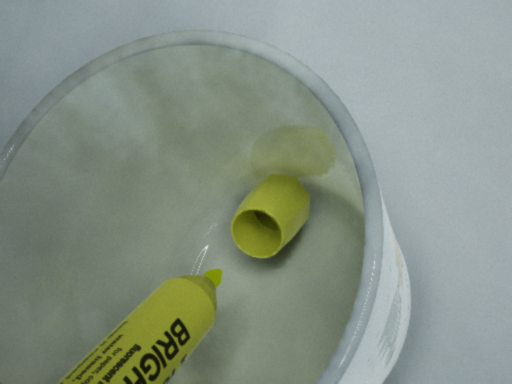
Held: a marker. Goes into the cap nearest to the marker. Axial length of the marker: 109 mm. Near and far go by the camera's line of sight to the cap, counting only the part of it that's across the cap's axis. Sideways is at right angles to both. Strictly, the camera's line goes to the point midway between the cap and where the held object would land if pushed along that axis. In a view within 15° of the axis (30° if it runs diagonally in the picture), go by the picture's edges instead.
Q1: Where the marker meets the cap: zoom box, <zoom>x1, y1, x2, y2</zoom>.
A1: <zoom>150, 170, 350, 370</zoom>
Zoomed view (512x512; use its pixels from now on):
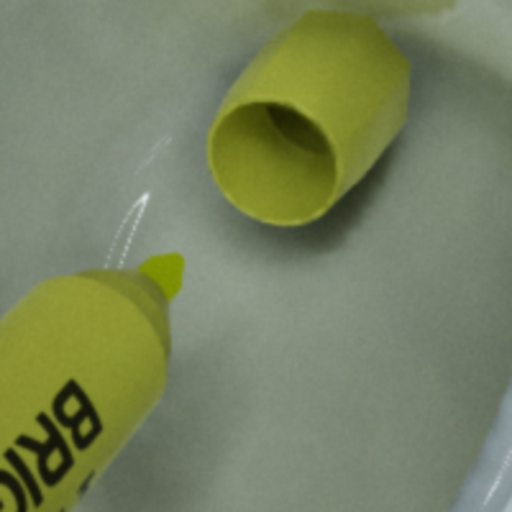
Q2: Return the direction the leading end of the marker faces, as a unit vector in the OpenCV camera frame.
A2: [0.40, -0.39, 0.83]
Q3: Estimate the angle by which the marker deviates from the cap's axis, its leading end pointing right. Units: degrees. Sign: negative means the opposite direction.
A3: 2.5
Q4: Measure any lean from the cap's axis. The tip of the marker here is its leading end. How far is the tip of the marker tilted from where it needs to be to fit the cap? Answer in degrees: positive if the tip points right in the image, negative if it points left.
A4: +2.5°
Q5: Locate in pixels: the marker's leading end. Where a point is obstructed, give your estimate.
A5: [170, 264]
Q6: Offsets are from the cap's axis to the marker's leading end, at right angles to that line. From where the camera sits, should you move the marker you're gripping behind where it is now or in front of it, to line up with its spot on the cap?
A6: In front
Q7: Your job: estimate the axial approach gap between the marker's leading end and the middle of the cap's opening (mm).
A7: 21.2 mm
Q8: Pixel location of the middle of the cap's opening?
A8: [273, 161]
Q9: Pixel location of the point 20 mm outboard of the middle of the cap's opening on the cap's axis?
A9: [204, 249]
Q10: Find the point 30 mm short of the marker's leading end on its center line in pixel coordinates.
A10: [15, 433]
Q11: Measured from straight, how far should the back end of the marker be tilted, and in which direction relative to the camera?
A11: 2.5°, toward the camera
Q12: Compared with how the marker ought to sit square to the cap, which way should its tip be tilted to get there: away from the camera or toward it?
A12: Away from the camera
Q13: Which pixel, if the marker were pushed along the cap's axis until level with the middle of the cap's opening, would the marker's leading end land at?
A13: [245, 171]
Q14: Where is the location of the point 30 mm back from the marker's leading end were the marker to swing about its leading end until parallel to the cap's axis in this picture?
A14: [34, 434]
